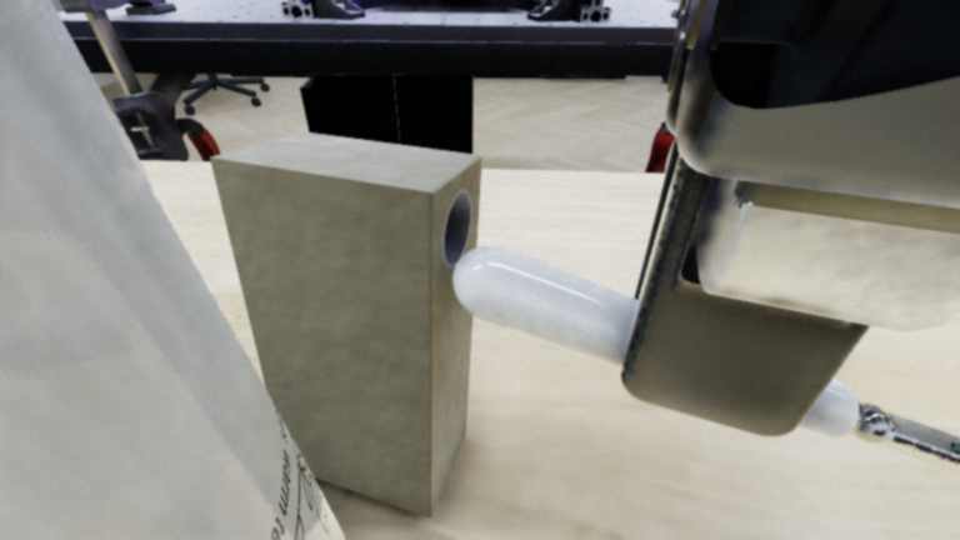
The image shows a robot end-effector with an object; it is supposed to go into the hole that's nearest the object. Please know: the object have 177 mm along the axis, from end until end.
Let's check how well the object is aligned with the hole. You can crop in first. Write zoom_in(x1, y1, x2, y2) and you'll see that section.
zoom_in(360, 100, 760, 500)
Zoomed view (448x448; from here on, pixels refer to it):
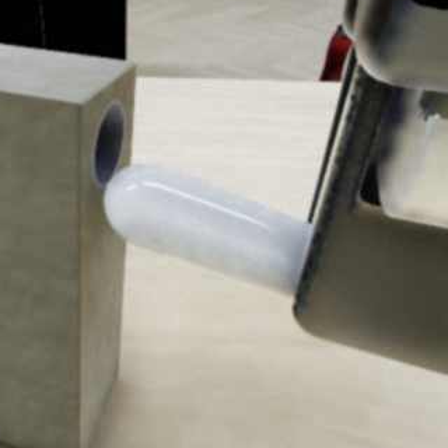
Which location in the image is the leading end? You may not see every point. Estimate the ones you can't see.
[107, 188]
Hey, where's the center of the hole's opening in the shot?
[110, 144]
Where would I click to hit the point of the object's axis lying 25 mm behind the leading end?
[264, 246]
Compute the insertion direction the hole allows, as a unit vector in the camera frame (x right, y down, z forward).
[-0.95, -0.19, 0.24]
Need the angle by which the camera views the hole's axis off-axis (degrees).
73°
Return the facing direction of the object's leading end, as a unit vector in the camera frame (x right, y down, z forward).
[-0.92, -0.33, 0.22]
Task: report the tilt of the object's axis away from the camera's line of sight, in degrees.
74°
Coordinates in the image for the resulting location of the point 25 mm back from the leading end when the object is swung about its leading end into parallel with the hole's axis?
[272, 221]
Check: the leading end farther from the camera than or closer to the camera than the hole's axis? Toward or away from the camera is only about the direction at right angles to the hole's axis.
closer
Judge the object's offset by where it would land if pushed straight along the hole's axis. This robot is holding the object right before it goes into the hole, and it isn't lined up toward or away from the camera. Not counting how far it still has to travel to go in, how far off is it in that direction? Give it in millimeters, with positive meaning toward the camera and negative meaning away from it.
+6.0 mm
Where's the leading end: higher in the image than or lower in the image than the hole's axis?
lower
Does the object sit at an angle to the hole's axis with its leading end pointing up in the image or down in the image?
up
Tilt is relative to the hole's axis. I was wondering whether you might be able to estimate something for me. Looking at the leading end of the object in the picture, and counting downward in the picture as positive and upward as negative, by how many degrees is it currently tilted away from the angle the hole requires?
-9°
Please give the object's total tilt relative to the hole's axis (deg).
9°
